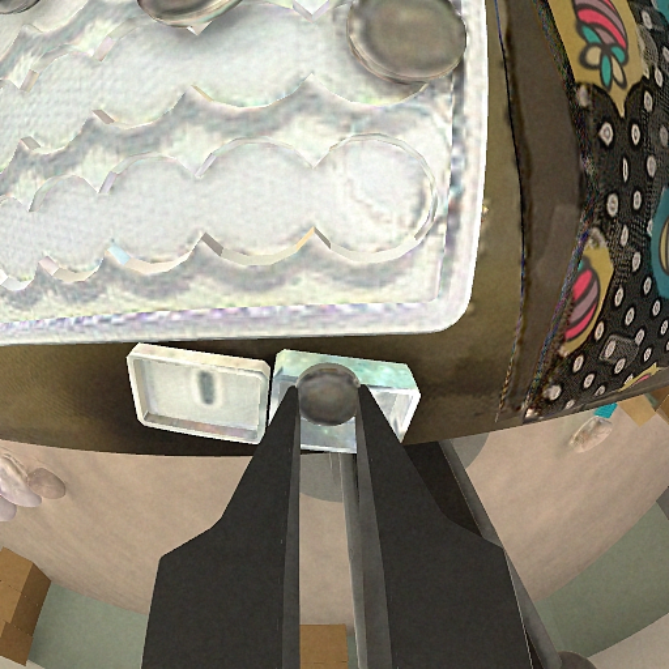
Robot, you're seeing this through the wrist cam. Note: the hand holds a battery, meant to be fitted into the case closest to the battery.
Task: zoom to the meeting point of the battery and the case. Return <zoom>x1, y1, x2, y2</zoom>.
<zoom>160, 280, 440, 560</zoom>
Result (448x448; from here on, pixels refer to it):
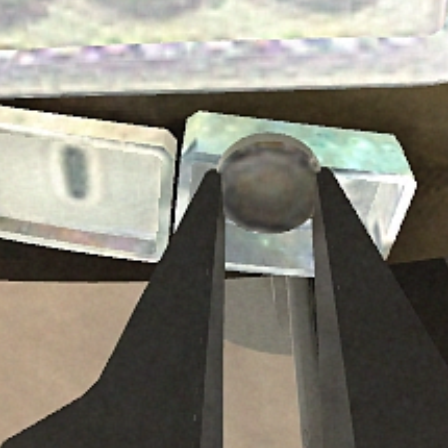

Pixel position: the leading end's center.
[268, 176]

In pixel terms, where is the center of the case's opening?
[290, 224]

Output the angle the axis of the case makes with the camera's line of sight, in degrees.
43

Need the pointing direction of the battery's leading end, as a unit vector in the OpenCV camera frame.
[-0.03, -0.37, 0.93]

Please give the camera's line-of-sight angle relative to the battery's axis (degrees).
31

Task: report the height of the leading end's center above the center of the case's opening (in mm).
1.2

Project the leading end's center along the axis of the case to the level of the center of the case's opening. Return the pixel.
[268, 169]

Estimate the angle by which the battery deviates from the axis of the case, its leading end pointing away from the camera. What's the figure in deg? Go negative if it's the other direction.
7

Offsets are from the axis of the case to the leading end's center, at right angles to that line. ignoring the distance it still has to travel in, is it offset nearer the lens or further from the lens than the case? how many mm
nearer the lens, 8.4 mm

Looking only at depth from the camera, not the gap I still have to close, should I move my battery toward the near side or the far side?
Toward the far side.
